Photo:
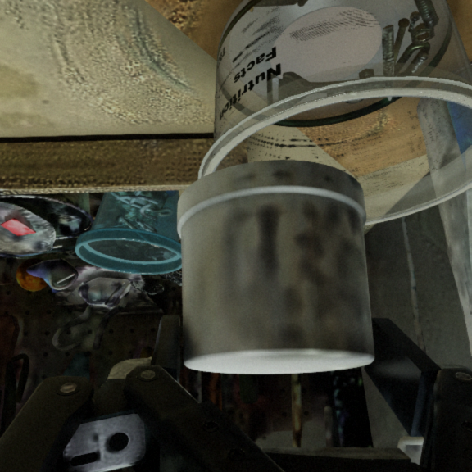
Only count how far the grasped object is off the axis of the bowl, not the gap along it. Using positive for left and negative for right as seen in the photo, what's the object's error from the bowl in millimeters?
+29.3 mm
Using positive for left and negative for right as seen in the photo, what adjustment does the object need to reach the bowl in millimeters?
-29.3 mm
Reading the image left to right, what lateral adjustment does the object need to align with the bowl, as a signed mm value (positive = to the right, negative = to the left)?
+29.3 mm
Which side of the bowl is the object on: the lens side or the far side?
the lens side
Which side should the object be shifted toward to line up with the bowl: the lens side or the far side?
the far side
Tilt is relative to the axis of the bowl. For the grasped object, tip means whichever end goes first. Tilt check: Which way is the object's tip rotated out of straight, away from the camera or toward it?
The tip is rotated 3.2° away from the camera.
